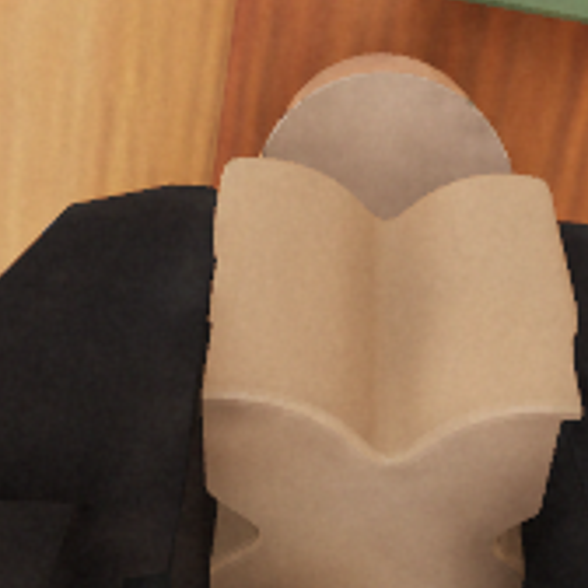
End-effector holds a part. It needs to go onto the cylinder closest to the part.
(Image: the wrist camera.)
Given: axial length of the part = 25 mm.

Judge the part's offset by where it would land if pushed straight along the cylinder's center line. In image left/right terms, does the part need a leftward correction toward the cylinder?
No

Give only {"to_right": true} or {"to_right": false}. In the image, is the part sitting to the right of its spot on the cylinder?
{"to_right": false}

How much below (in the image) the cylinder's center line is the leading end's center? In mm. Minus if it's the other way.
0.5

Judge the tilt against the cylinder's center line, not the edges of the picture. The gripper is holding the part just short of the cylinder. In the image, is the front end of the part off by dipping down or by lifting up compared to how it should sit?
up

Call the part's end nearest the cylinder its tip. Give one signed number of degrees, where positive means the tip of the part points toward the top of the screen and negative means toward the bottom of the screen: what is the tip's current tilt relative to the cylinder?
22

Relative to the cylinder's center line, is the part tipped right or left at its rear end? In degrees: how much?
left, 1°

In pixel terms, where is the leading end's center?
(378, 293)

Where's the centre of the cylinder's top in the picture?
(385, 205)

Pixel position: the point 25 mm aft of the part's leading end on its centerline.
(378, 542)

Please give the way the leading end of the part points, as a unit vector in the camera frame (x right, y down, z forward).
[-0.05, -0.61, 0.79]

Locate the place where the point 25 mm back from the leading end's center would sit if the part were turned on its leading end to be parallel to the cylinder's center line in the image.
(382, 410)

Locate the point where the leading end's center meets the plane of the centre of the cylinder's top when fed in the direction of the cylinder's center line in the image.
(375, 209)

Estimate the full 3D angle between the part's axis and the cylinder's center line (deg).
23°
